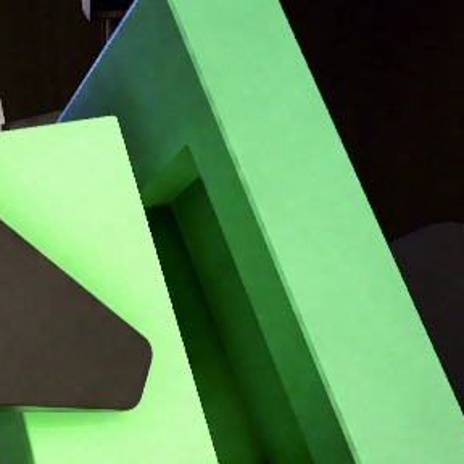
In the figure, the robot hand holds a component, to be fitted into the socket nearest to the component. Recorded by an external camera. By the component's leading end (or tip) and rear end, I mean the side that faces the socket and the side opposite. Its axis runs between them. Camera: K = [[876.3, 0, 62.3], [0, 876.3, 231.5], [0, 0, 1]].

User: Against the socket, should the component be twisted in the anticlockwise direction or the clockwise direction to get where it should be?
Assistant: anticlockwise
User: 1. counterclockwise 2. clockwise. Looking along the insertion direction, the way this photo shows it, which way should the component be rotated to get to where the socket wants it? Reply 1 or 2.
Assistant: 1
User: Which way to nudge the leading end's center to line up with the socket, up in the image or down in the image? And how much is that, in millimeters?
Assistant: down, 10.1 mm
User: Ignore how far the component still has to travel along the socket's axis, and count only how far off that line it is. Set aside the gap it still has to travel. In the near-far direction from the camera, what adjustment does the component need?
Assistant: Move it farther from the camera.
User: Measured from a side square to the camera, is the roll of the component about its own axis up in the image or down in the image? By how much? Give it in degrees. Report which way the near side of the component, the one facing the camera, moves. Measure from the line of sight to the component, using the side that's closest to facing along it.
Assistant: up, 6 deg
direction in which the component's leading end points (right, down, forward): [0.92, -0.18, 0.36]
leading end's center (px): (133, 302)
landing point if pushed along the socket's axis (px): (208, 282)
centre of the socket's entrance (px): (209, 339)
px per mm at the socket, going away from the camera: 2.7
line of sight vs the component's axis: 65 deg
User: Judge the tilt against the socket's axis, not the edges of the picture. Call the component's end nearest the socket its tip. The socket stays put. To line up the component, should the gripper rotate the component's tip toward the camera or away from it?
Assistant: Rotate the tip 2° away from the camera.
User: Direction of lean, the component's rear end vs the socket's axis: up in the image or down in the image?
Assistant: up
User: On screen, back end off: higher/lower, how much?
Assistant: Higher, 2°
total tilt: 2 deg
